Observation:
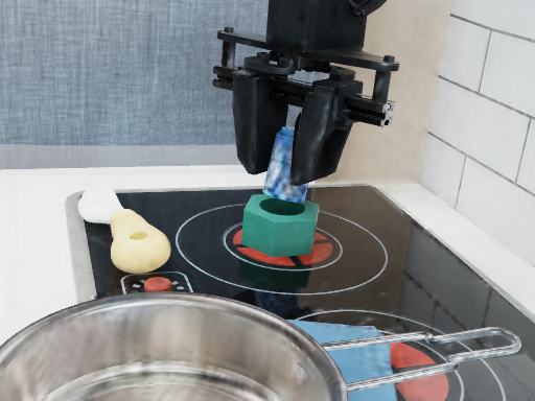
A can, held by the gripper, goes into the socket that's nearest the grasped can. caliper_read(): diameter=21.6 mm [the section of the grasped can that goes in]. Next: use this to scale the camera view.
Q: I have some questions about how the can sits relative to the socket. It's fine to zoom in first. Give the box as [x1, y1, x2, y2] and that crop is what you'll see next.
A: [240, 120, 350, 230]
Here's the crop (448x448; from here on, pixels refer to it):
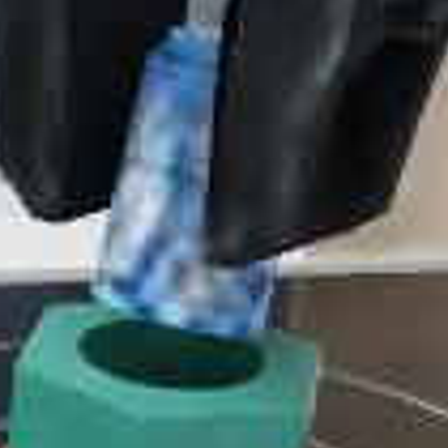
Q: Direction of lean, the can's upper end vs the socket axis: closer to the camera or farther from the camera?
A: Farther
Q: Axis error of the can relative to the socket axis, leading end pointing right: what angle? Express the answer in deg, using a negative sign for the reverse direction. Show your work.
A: Leading end at (174,315)
10 mm back along its center line: (194,237)
If it were straight, that would be at (182,239)
The difference has a component of 11.2 px right
At about 8.17 px/mm, that's 11.2 / 8.17 = 1.4 mm
Its upper end leans asin(1.4 / 10) = 8° that way, so its leading end points left
So: -8
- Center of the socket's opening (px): (171,353)
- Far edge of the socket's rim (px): (175,319)
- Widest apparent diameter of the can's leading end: 175 px
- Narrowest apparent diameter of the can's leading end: 22 px
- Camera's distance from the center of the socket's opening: 36.2 cm
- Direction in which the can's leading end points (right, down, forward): [-0.24, 0.96, 0.14]
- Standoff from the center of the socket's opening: 5.0 mm
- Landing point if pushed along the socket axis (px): (170,353)
